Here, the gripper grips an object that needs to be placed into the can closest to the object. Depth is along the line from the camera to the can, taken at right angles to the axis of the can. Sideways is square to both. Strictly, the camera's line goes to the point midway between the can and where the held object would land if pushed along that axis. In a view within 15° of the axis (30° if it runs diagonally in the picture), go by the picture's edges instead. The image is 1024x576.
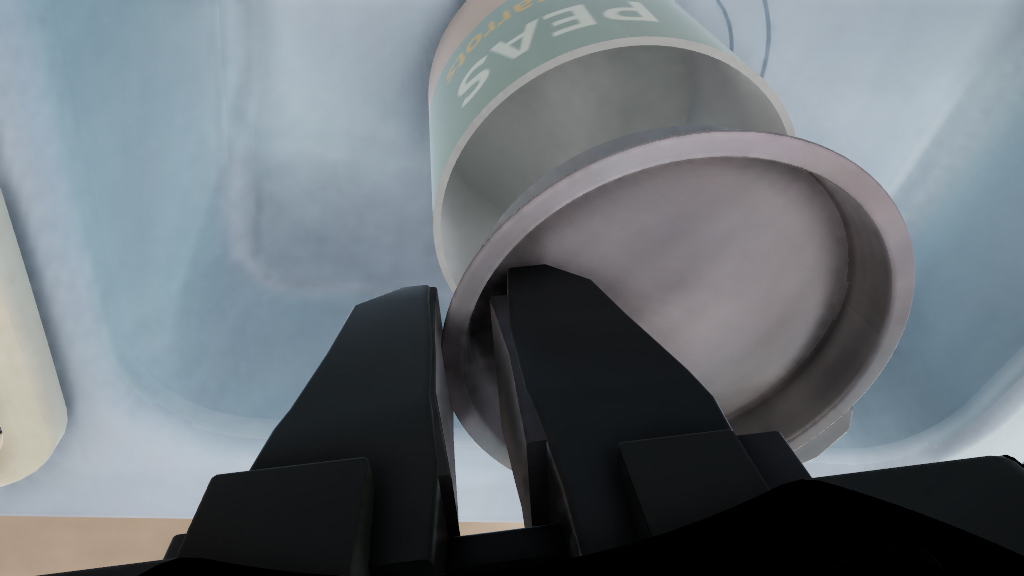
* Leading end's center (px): [655, 309]
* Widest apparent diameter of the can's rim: 363 px
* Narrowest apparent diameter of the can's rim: 289 px
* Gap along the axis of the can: 17.5 mm
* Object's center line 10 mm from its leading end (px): [675, 352]
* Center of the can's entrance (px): [617, 225]
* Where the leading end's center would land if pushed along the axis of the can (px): [626, 244]
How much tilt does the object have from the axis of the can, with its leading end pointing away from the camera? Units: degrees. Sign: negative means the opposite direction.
3
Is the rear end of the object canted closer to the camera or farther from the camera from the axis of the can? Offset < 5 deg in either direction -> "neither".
neither
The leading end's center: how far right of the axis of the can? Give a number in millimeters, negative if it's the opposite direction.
0.1
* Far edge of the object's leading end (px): [706, 421]
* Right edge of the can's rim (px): [791, 146]
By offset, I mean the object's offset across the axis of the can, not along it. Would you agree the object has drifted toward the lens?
No
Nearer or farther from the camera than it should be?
farther
